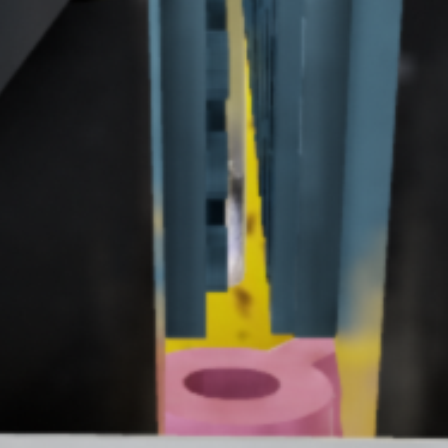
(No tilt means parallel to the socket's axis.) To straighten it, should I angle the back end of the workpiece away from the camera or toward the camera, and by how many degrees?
Away from the camera, 16 degrees
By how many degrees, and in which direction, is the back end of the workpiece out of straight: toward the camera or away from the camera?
16°, toward the camera
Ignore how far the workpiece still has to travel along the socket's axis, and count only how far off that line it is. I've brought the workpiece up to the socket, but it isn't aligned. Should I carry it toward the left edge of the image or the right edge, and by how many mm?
The right edge, 1 mm
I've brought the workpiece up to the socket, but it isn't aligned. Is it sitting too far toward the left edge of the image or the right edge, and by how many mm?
The left edge, 1 mm
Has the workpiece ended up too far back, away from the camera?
Yes
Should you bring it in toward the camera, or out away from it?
In toward the camera
